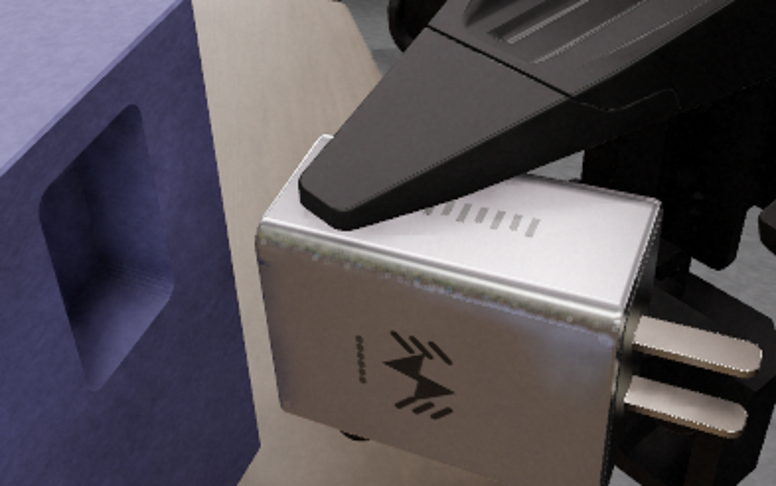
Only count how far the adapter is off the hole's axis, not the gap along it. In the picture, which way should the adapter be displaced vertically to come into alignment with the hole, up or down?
Down
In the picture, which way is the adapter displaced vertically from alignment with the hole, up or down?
Up
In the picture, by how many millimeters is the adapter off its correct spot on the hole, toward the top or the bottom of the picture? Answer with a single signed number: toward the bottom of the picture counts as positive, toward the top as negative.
-5 mm
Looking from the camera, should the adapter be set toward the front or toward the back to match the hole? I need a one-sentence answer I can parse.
It should be set toward the front.
